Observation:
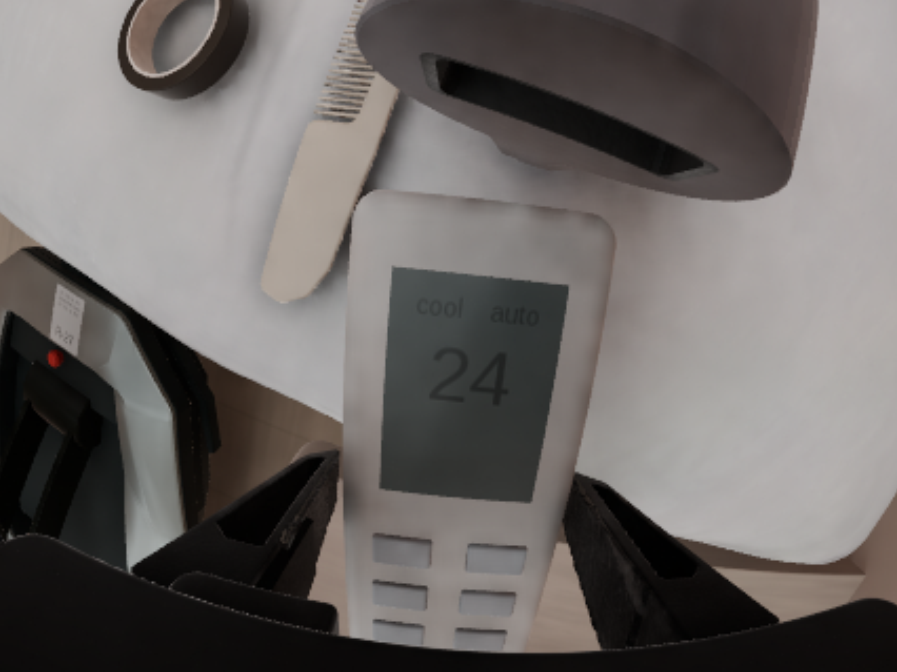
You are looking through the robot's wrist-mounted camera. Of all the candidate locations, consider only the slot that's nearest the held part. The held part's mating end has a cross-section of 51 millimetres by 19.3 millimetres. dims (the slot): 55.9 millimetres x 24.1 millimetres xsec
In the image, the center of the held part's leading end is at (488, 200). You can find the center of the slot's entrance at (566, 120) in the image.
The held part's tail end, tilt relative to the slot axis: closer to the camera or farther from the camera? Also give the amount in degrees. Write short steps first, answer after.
If it were straight, the held part would be seen about 86° from end-on
It's seen about 89° from end-on
Its tail end leans 89 - 86 = 3° farther from the camera, so its leading end points closer to the camera
So: farther, 3°
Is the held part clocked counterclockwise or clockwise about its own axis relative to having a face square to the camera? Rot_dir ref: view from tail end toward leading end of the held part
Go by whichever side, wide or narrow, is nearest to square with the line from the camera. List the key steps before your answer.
Across its leading end, its midline runs from (373, 188) to (600, 215)
Square to the camera, that would run from (374, 189) to (601, 215)
So it's rolled about 2° clockwise
So: clockwise
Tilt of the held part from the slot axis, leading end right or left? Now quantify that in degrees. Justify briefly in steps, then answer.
Leading end at (488, 200)
50 mm back along its center line: (461, 429)
If it were straight, that would be at (411, 423)
The difference has a component of 49.0 px right
At about 4.55 px/mm, that's 49.0 / 4.55 = 10.8 mm
Its tail end leans asin(10.8 / 50) = 12° that way, so its leading end points left
So: left, 12°
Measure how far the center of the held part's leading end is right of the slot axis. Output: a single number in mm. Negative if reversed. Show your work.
Leading end at (488, 200), slot at (566, 120)
Gap along the axis ≈ 21.2 mm
Pushed straight in, it lands at (521, 104)
Its miss has a component of 47.8 px left
Scale that way ≈ 4.91 px/mm
Offset = 47.8 / 4.91 = 9.7 mm
So: -9.7
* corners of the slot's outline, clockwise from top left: (433, 55), (711, 164), (662, 176), (440, 92)
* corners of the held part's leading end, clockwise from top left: (363, 187), (613, 216), (589, 214), (381, 190)
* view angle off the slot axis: 73°
